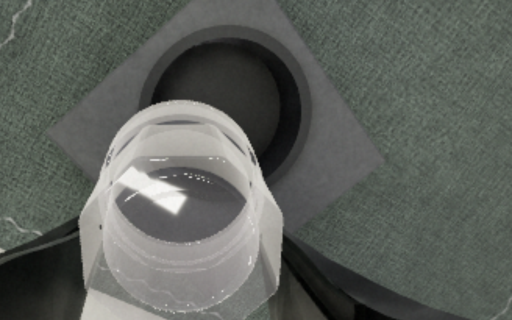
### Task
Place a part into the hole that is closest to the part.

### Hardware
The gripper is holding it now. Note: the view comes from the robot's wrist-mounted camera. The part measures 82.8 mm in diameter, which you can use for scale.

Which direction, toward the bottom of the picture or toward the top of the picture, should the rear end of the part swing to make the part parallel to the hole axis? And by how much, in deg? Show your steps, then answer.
Leading end at (180, 176)
50 mm back along its center line: (180, 209)
If it were straight, that would be at (192, 210)
The difference has a component of 1.1 px toward the top of the picture
At about 2.25 px/mm, that's 1.1 / 2.25 = 0.5 mm
Its rear end leans asin(0.5 / 50) = 1° that way, so its leading end points toward the bottom of the picture
Answer: 1 degree down
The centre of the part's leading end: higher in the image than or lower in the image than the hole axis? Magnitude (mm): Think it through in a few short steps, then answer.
Leading end at (180, 176), hole at (226, 119)
Gap along the axis ≈ 4.9 mm
Pushed straight in, it lands at (179, 174)
Its miss has a component of 54.6 px toward the bottom of the picture
Scale that way ≈ 1.77 px/mm
Offset = 54.6 / 1.77 = 30.8 mm
Answer: 30.8 mm lower
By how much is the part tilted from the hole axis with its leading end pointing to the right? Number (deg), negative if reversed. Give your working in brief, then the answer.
Leading end at (180, 176)
50 mm back along its center line: (180, 209)
If it were straight, that would be at (192, 210)
The difference has a component of 11.3 px to the left
At about 2.39 px/mm, that's 11.3 / 2.39 = 4.7 mm
Its rear end leans asin(4.7 / 50) = 5° that way, so its leading end points to the right
Answer: 5
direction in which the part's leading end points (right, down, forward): [0.02, -0.26, 0.97]
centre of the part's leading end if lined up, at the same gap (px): (228, 120)
